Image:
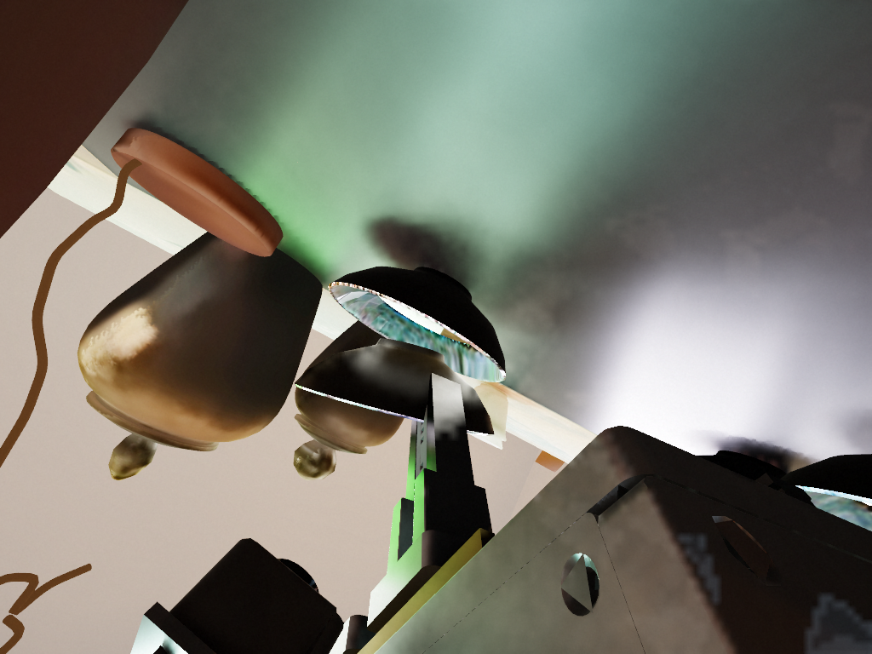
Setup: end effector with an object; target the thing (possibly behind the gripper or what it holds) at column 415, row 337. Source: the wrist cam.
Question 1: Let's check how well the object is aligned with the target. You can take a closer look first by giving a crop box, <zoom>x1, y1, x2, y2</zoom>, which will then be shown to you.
<zoom>270, 180, 600, 510</zoom>
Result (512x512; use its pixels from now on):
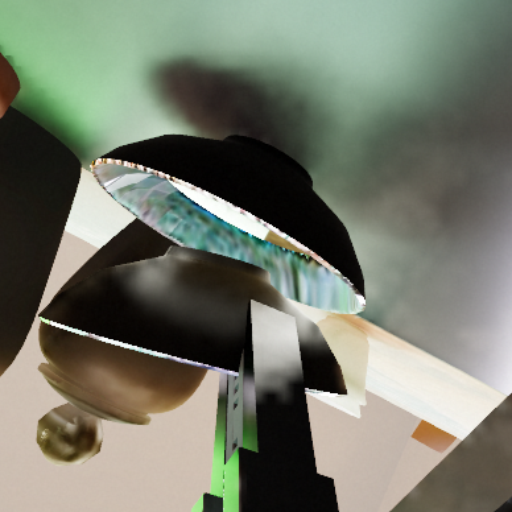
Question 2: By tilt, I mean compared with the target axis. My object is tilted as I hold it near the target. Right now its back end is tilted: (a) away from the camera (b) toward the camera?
a
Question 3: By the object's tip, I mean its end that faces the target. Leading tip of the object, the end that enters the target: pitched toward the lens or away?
Toward the lens
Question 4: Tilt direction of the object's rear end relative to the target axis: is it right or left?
Right
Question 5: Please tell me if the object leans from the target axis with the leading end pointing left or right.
Left
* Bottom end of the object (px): (219, 260)
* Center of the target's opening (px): (225, 243)
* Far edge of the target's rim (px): (215, 263)
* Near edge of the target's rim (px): (241, 213)
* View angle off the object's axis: 84°
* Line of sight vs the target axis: 79°
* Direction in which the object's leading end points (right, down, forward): [0.25, -0.95, 0.17]
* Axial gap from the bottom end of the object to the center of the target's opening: 0.0048 m
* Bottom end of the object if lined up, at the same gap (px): (217, 259)
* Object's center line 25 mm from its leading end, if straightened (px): (177, 341)
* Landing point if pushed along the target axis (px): (227, 245)
